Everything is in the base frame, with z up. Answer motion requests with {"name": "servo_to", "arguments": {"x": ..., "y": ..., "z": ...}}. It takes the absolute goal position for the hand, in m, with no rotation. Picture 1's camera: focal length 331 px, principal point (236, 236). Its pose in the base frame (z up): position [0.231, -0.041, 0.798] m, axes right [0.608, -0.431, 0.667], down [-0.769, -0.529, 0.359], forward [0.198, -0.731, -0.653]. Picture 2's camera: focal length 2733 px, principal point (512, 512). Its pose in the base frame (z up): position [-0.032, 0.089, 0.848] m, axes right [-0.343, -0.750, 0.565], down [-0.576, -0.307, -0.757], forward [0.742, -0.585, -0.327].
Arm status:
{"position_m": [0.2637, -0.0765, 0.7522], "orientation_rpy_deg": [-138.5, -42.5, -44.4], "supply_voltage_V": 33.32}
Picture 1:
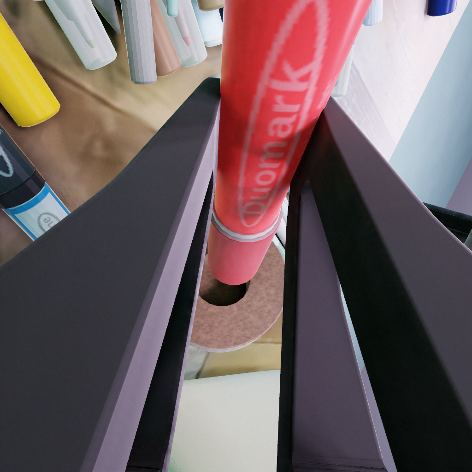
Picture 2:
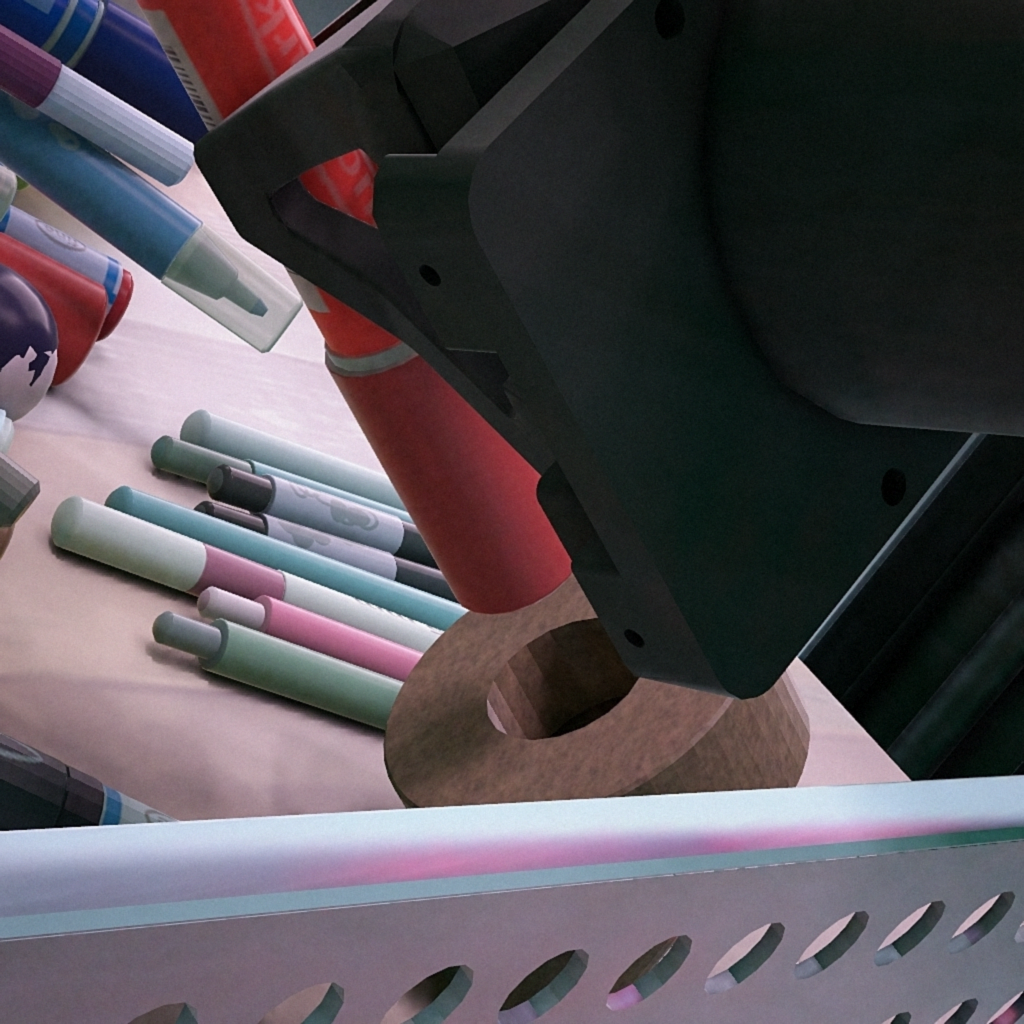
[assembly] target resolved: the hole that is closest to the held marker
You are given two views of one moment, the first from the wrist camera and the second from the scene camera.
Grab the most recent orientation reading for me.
[-138.5, -42.5, -44.4]
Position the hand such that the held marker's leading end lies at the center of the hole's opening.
{"name": "servo_to", "arguments": {"x": 0.2572, "y": -0.0896, "z": 0.7421}}
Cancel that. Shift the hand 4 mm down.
{"name": "servo_to", "arguments": {"x": 0.2637, "y": -0.0765, "z": 0.7482}}
